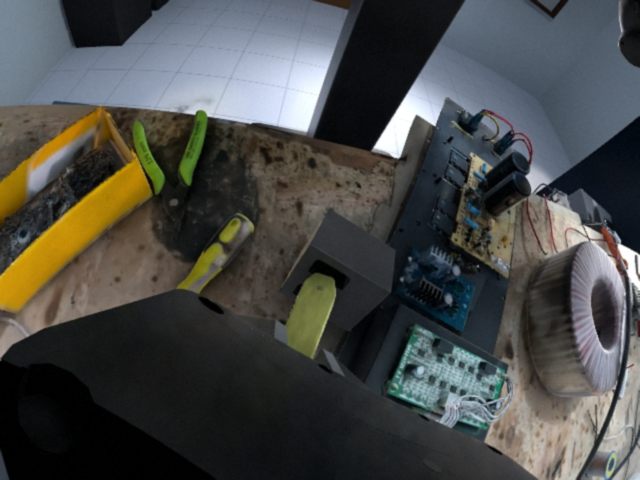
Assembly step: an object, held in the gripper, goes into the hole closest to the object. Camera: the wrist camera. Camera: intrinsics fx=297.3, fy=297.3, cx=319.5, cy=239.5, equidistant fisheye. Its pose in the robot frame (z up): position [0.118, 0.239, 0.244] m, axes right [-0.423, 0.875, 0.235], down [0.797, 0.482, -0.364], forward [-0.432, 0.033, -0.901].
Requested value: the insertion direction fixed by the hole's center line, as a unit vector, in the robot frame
[-0.88, 0.00, -0.47]
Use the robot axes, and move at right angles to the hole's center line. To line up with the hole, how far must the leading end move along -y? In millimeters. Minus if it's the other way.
-2.1
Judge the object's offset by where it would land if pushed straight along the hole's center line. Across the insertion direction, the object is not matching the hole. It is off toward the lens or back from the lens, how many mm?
Back from the lens, 2.2 mm.
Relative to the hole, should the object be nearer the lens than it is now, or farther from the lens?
Nearer
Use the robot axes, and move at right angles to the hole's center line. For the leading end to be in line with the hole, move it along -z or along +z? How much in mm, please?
+z, 2.3 mm
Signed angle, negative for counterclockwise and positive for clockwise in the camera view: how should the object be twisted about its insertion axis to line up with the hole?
19.3°
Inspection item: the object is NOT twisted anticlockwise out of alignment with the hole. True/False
False
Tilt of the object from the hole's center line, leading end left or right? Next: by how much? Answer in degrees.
Right, 0.5°
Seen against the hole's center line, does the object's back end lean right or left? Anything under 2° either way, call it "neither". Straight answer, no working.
neither
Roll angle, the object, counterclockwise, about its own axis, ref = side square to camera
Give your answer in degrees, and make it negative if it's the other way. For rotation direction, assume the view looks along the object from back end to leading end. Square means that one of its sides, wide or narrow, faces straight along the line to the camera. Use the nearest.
+7.6
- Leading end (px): (324, 278)
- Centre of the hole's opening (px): (329, 274)
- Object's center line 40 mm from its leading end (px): (303, 326)
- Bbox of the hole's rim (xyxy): [309, 260, 349, 290]
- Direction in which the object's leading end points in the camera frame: [0.29, -0.57, 0.77]
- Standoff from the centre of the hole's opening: 2.9 mm
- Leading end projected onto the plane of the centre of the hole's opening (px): (325, 275)
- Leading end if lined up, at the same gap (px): (328, 277)
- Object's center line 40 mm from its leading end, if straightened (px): (305, 325)
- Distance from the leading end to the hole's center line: 3.3 mm
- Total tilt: 2.9°
